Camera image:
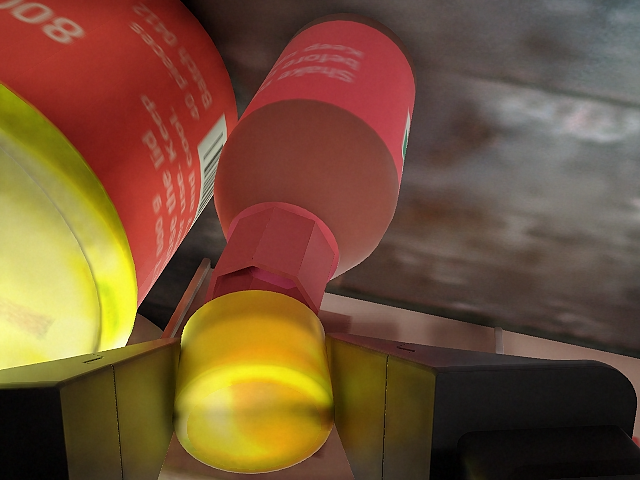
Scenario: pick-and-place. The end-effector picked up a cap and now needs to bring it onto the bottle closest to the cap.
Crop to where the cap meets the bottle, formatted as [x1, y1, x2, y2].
[140, 200, 420, 480]
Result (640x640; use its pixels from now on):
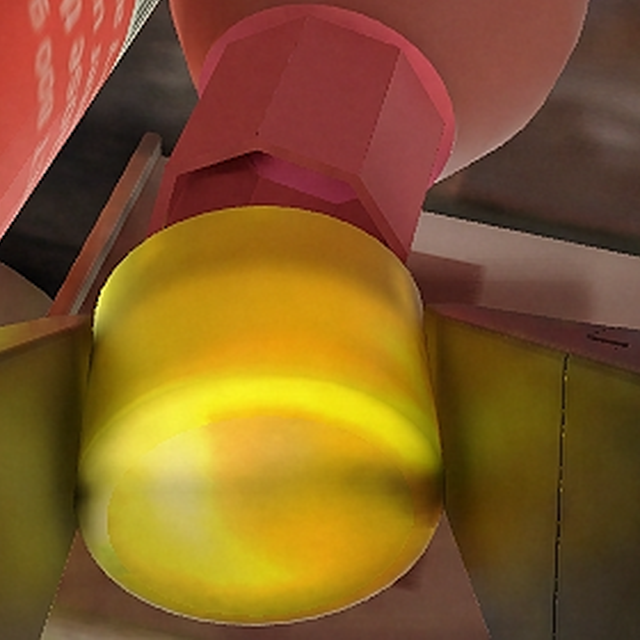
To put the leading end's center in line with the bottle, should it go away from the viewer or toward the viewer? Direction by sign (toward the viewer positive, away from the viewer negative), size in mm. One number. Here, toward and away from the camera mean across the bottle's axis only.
5
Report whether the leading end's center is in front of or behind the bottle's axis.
behind
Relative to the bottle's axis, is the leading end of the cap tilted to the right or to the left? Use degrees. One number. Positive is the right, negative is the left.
-14
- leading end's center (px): [260, 318]
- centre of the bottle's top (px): [274, 247]
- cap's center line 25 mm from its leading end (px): [261, 509]
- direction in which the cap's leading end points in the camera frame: [-0.08, -0.58, 0.81]
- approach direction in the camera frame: [0.18, -0.57, 0.80]
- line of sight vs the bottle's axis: 44°
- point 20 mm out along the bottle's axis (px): [221, 385]
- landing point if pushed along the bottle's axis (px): [273, 285]
